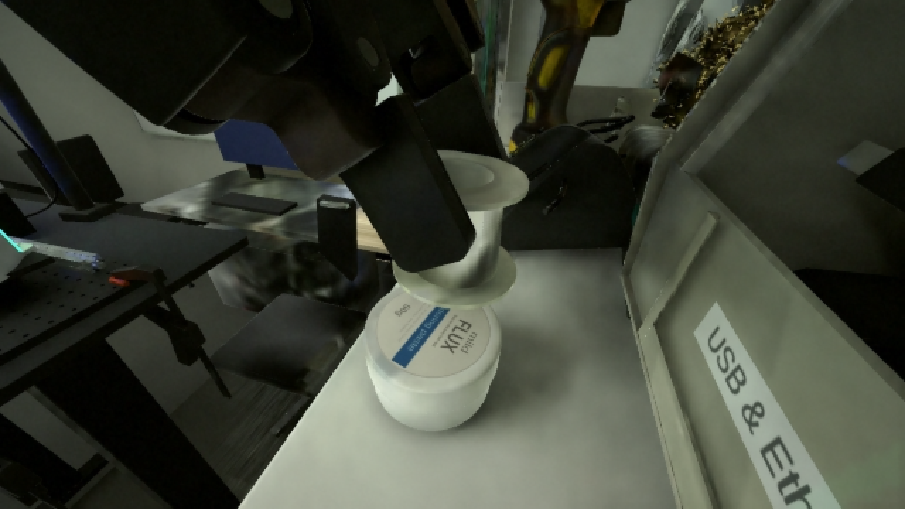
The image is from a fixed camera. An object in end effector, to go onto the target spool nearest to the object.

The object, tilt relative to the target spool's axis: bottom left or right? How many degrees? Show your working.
Bottom at (453, 264)
30 mm back along its center line: (458, 182)
If it were straight, that would be at (456, 182)
The difference has a component of 2.0 px right
At about 3.38 px/mm, that's 2.0 / 3.38 = 0.6 mm
Its top leans asin(0.6 / 30) = 1° that way, so its bottom points left
=> 1 degree left
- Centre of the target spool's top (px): (433, 323)
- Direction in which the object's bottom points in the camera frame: [-0.04, 0.83, 0.56]
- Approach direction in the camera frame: [-0.02, 0.83, 0.55]
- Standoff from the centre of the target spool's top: 30.2 mm
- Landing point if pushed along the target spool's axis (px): (452, 326)
